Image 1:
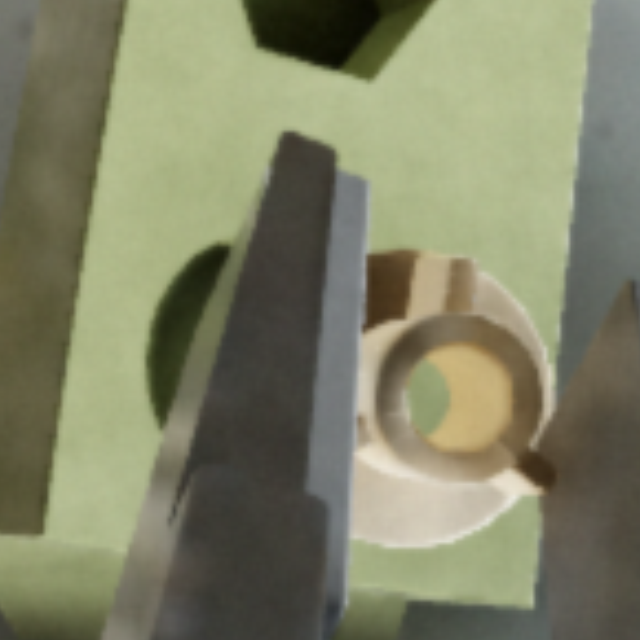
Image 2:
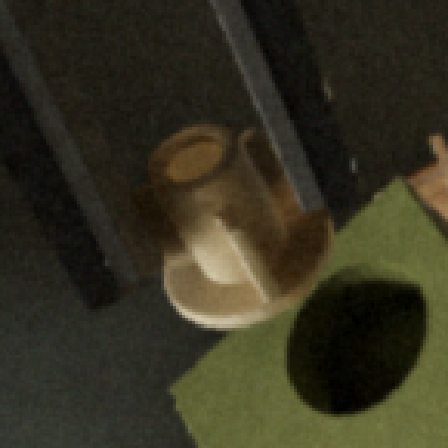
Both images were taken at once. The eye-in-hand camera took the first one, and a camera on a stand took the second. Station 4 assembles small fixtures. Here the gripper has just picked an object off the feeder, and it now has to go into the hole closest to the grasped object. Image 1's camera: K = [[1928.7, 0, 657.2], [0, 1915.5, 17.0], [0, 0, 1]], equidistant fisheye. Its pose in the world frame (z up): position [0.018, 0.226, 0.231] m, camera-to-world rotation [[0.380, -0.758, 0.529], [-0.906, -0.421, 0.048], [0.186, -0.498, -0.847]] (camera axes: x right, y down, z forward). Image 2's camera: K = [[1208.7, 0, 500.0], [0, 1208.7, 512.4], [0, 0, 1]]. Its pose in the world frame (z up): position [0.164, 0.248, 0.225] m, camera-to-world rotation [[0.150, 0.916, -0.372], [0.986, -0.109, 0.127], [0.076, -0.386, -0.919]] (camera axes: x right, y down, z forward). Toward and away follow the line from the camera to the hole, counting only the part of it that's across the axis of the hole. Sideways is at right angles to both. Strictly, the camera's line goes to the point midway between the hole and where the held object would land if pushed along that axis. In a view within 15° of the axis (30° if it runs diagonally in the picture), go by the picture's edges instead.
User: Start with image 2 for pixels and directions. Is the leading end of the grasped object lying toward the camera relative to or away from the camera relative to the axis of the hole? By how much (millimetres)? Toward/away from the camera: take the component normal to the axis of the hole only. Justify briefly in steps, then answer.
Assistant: Image 2: leading end at (252, 262), hole at (354, 336)
Image 1: leading end at (402, 398), hole at (273, 369)
Let g be the gap along the axis, d the offset away from image 2's camera, and s the offset downward in image 2
s ≈ -0.1 mm
In image 2 it looks 16.9 mm out along the axis: 0.67 g + 0.75 d = 16.9
In image 1 it looks 3.6 mm across the axis (down is positive): 1.0 d = 3.6
Solving: g = 21.2 mm, d = 3.6 mm
So: away, 3.6 mm
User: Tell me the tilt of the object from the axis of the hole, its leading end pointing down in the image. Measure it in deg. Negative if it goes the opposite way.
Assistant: 19
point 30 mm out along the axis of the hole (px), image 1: (456, 347)
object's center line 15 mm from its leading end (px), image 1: (447, 398)
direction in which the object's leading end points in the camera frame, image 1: [-0.34, 0.19, 0.92]
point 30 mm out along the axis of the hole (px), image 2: (226, 243)
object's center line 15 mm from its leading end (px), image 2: (204, 179)
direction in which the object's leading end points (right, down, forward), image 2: [0.23, 0.53, 0.82]
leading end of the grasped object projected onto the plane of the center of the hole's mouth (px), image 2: (340, 326)
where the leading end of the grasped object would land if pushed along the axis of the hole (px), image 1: (278, 408)
